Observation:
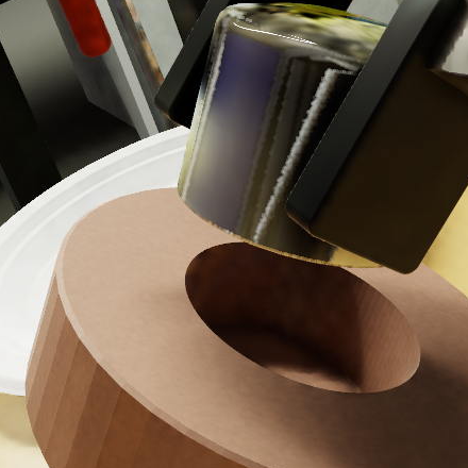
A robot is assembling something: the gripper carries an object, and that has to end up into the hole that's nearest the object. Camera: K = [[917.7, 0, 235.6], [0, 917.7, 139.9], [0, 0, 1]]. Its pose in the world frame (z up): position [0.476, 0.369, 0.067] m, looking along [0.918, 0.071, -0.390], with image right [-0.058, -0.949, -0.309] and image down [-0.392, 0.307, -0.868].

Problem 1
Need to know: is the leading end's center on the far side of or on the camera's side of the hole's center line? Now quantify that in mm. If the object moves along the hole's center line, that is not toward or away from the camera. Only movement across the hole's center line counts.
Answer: Camera's side, 10 mm

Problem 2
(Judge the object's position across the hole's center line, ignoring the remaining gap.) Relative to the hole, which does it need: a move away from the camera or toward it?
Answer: away

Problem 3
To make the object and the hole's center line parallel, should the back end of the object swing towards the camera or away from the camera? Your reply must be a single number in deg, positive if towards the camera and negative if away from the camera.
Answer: 5.7

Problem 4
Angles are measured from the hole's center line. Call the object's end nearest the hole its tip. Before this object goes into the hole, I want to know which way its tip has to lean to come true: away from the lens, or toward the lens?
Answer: Away from the lens

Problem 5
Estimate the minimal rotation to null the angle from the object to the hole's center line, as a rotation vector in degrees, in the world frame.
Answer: [4, -6, -4]

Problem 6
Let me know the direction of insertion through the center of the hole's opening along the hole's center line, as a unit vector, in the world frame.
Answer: [0.00, 0.58, -0.81]

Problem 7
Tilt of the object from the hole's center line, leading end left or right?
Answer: Right

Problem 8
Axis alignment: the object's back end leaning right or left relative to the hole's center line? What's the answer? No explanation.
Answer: Left

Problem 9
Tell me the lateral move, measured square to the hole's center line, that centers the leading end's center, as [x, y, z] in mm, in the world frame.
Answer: [7.4, -7.8, -5.6]

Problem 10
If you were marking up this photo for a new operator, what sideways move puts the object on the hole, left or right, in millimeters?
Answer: Right, 7 mm

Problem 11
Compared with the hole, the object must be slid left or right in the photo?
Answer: Right

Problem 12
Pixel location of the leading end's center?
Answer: (295, 215)

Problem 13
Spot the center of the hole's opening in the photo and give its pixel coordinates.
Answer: (303, 309)

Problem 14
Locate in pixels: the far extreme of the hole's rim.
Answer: (321, 258)

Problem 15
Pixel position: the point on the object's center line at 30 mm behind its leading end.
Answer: (343, 33)

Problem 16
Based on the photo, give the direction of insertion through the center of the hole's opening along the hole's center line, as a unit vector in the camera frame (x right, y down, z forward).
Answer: [-0.30, 0.88, 0.36]

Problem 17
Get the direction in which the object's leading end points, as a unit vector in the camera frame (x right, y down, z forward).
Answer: [-0.23, 0.94, 0.25]

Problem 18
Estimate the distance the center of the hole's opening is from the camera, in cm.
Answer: 16.6 cm

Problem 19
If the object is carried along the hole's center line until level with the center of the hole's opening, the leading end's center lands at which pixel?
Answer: (255, 321)
